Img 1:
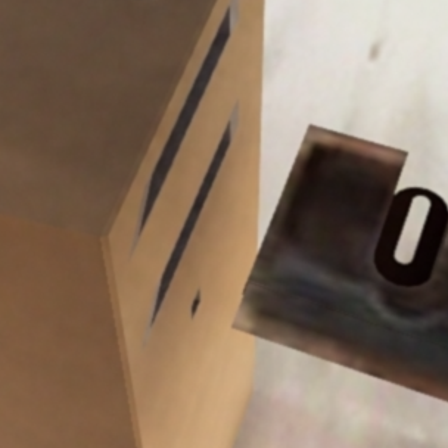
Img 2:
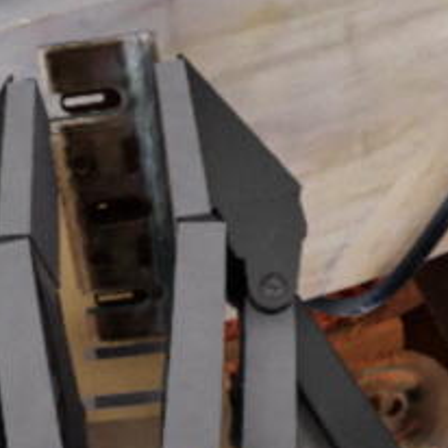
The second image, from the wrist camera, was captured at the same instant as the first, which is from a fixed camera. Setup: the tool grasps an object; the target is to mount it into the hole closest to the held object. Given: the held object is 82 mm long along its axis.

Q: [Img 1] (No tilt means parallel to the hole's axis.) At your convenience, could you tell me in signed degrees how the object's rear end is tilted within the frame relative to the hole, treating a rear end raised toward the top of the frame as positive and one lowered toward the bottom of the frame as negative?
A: -6°
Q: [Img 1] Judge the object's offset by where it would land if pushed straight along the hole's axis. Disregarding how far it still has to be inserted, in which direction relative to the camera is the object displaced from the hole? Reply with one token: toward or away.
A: toward
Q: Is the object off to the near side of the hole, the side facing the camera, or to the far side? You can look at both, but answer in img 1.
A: near
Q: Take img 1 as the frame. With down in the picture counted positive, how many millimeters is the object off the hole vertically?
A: -1.7 mm
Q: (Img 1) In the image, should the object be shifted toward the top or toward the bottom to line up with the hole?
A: Toward the bottom
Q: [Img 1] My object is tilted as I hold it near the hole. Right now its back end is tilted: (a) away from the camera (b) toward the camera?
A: a
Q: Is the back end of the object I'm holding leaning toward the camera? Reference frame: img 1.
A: No.
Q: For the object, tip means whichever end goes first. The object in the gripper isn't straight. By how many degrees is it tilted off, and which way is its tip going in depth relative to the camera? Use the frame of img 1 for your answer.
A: 8°, tip toward the camera
